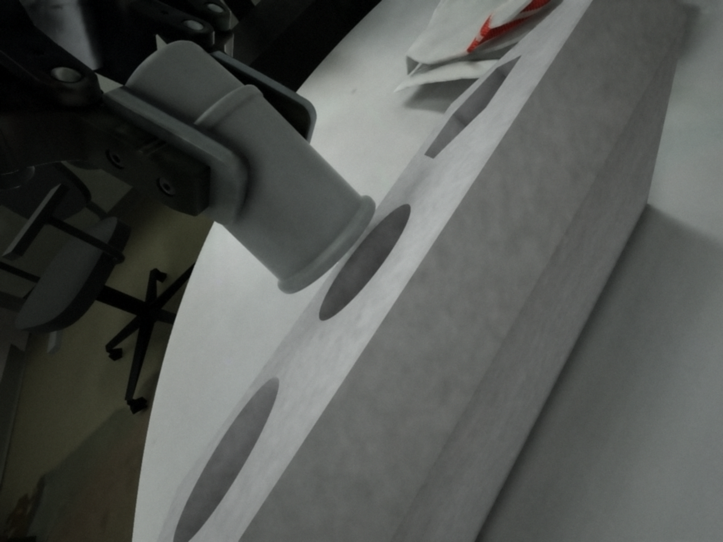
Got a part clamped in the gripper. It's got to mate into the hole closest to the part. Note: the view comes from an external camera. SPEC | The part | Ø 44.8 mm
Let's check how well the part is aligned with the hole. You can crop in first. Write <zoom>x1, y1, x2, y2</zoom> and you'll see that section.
<zoom>50, 20, 490, 460</zoom>
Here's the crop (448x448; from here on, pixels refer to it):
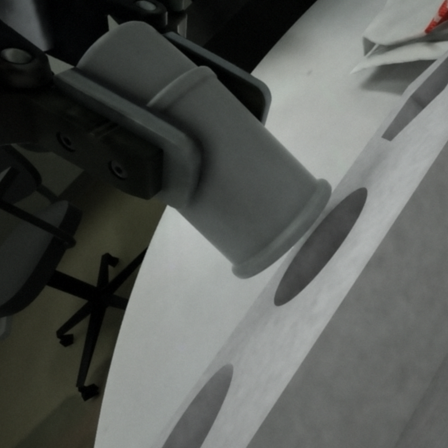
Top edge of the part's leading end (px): (329, 186)
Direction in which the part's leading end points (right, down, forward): [0.66, 0.66, 0.36]
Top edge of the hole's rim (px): (362, 187)
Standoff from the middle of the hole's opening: 11.2 mm
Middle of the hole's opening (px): (318, 245)
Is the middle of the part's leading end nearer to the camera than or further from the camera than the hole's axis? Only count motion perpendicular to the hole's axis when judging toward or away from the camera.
Further
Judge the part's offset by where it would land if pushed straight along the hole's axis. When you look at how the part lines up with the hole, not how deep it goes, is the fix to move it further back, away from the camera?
No
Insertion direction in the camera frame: [0.78, 0.59, 0.22]
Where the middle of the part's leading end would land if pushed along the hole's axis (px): (310, 250)
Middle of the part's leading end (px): (284, 231)
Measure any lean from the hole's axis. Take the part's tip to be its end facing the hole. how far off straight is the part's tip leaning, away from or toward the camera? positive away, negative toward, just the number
+8°
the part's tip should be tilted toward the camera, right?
yes
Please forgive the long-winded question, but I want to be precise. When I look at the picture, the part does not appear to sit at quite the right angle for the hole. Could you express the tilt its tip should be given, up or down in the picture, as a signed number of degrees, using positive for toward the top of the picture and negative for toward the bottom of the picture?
+8°
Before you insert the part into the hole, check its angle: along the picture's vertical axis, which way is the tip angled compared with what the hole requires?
Down
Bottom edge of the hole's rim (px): (273, 302)
